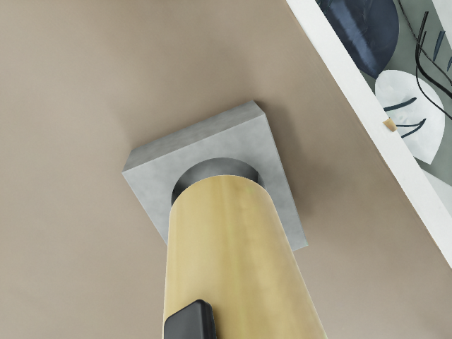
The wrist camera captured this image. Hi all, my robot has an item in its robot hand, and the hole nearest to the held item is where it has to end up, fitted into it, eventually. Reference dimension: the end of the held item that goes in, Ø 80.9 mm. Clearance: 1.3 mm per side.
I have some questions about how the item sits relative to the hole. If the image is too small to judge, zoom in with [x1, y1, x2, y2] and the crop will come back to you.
[130, 69, 400, 339]
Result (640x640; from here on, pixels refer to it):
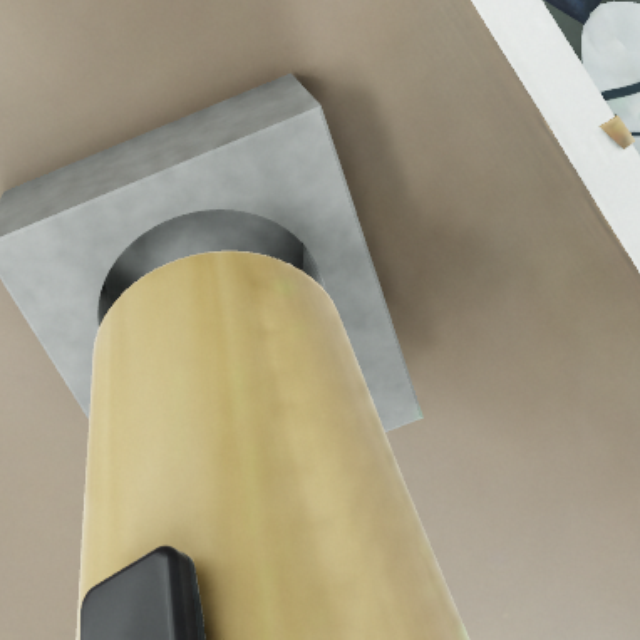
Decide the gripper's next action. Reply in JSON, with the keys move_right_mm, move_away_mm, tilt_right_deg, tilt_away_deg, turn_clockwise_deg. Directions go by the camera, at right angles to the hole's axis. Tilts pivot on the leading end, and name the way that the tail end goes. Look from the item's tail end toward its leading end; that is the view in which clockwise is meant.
{"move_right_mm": 0.5, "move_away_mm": 3.9, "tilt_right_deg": 1, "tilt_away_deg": -7, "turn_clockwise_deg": 0}
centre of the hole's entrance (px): [214, 315]
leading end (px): [220, 350]
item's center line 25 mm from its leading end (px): [229, 406]
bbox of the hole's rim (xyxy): [97, 209, 326, 406]
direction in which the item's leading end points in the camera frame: [-0.12, -0.53, 0.84]
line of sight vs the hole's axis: 32 degrees
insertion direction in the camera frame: [-0.12, -0.43, 0.90]
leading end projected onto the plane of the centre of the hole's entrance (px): [211, 306]
